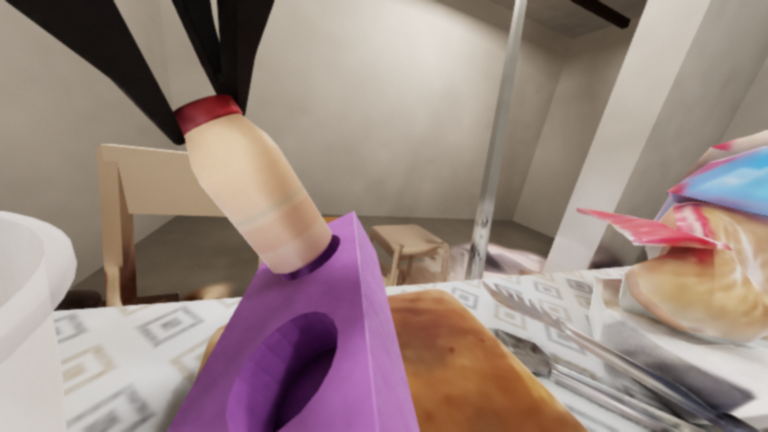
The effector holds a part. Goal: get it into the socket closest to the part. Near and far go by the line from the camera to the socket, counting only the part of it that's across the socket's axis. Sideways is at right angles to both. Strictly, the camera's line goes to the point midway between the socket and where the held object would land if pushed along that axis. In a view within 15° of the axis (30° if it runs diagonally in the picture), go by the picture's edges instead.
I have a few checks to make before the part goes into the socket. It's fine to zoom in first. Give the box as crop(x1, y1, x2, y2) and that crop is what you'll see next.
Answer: crop(80, 60, 370, 350)
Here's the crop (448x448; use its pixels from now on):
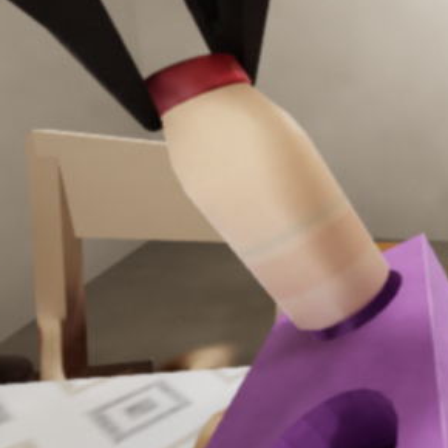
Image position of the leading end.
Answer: [347, 297]
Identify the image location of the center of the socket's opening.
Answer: [356, 301]
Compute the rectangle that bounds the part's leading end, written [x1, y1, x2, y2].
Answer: [302, 268, 390, 333]
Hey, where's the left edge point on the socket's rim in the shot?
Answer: [309, 334]
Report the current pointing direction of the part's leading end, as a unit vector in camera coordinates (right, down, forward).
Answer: [0.40, 0.82, 0.40]
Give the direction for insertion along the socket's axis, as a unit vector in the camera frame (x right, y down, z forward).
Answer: [0.39, 0.82, 0.42]
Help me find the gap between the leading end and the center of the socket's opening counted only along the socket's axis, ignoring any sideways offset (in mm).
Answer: 4 mm
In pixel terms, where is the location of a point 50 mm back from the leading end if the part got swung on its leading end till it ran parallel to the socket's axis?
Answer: [258, 173]
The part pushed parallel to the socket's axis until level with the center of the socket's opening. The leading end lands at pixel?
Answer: [352, 305]
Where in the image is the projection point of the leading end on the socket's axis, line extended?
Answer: [350, 294]
